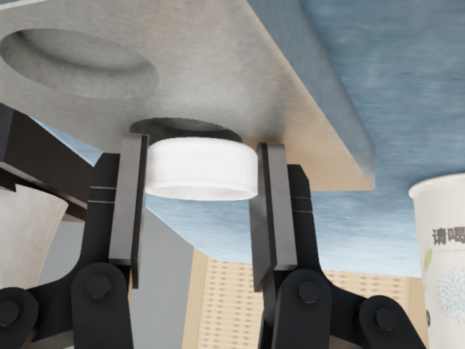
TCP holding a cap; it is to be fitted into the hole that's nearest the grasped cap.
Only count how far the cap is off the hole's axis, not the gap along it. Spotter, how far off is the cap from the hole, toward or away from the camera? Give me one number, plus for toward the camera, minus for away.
+2.3 mm

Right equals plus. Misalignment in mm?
5.1 mm

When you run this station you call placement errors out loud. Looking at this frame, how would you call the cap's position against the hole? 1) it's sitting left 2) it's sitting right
2

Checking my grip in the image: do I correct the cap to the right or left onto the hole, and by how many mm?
Left, 5.1 mm

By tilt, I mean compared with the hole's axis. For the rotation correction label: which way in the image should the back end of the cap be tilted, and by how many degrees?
Left, 3°

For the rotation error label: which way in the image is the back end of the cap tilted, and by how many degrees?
Right, 3°

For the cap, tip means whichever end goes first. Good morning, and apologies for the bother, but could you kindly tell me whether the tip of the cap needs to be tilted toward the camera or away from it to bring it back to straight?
Away
